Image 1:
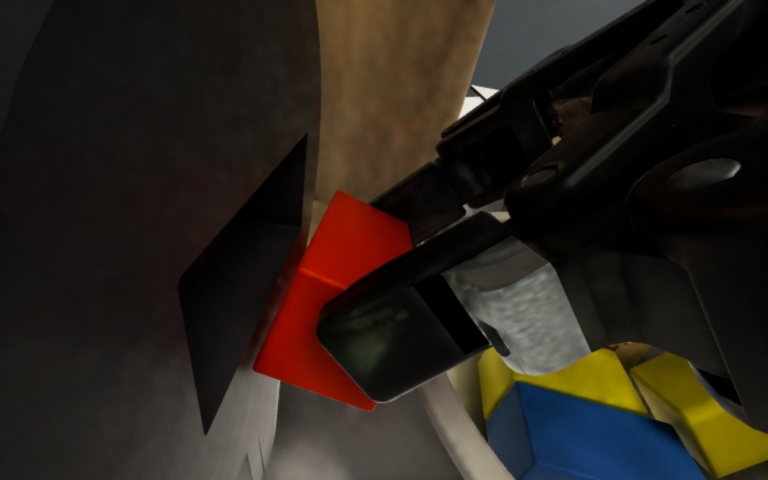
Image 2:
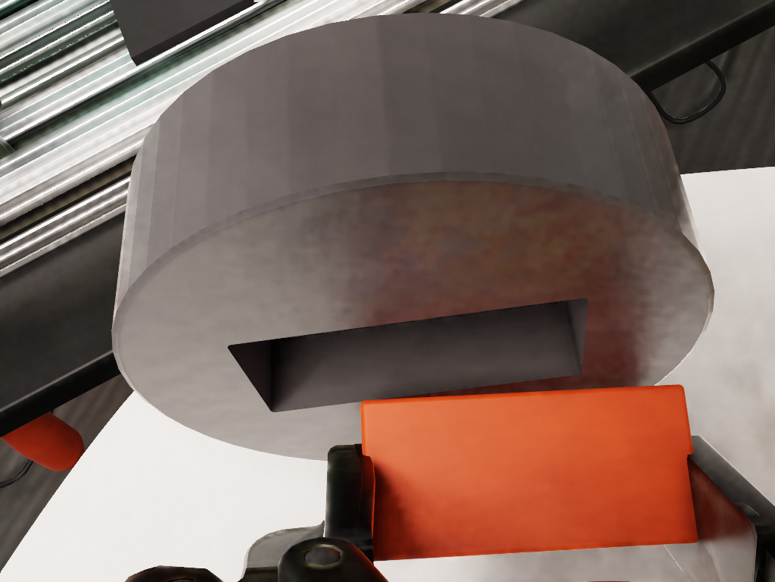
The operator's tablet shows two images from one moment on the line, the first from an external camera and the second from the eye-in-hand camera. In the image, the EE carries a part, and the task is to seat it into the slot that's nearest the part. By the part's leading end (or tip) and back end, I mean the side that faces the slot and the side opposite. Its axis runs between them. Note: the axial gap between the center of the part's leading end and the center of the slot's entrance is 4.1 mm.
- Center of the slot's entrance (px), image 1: (270, 241)
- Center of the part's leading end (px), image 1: (304, 256)
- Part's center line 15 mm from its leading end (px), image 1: (354, 278)
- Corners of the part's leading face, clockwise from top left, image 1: (337, 188), (308, 251), (249, 372), (296, 267)
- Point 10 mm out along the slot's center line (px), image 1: (319, 249)
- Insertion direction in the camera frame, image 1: [-0.98, -0.17, -0.09]
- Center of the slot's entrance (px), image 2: (414, 360)
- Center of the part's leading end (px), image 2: (511, 402)
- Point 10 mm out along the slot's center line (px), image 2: (419, 410)
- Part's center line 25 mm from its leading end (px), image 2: (523, 535)
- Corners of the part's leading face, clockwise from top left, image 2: (359, 399), (685, 383), (640, 404), (360, 418)
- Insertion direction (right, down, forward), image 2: [-0.07, -0.85, 0.52]
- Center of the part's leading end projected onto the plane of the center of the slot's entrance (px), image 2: (508, 382)
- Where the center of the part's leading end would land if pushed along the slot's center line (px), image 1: (289, 254)

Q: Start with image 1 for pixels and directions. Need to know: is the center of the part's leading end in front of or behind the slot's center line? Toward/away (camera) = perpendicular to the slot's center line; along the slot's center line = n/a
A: Behind

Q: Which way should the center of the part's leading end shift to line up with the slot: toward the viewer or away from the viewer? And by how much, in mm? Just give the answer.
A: Toward, 22.4 mm

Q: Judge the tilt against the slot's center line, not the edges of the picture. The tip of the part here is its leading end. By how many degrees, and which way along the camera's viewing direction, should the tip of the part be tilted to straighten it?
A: 7° away from the camera

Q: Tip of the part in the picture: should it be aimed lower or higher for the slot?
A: lower

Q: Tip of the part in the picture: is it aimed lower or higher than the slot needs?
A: higher

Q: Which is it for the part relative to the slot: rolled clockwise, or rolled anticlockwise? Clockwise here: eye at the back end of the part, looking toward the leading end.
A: Clockwise
